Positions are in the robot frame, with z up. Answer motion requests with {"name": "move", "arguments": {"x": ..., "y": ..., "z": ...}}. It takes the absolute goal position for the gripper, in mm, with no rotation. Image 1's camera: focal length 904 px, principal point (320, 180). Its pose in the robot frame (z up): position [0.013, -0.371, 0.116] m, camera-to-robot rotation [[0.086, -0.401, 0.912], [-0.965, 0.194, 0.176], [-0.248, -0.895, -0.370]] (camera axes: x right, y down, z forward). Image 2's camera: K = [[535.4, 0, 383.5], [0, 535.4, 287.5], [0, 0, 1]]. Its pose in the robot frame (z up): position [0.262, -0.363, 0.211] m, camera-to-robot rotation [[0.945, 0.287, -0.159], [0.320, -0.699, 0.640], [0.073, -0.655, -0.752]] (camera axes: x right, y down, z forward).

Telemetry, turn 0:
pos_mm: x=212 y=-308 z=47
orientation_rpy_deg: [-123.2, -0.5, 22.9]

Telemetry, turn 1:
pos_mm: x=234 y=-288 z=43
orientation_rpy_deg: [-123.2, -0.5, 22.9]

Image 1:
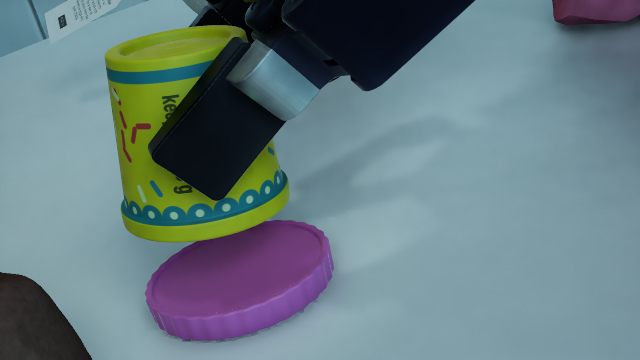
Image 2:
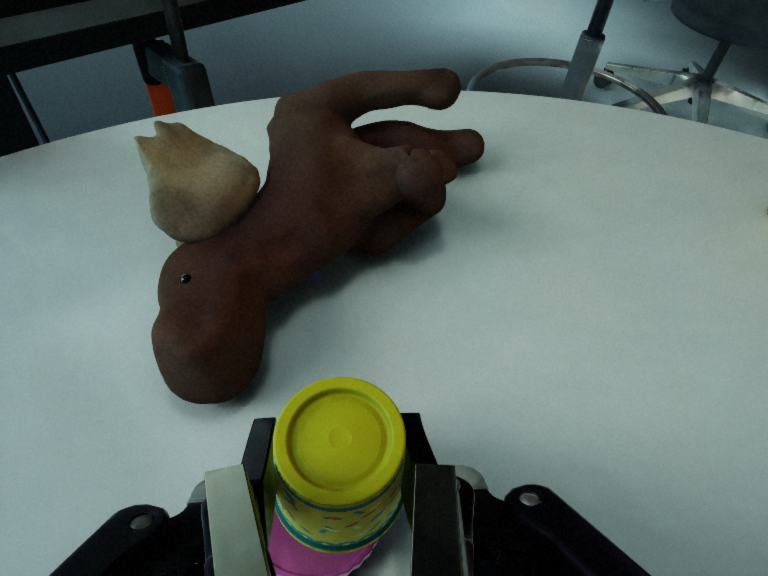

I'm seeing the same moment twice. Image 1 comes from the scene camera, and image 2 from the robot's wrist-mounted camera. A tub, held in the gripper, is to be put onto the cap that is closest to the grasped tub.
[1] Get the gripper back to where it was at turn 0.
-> {"name": "move", "arguments": {"x": 212, "y": -308, "z": 47}}

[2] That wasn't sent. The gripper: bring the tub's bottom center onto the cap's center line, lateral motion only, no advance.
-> {"name": "move", "arguments": {"x": 227, "y": -293, "z": 43}}
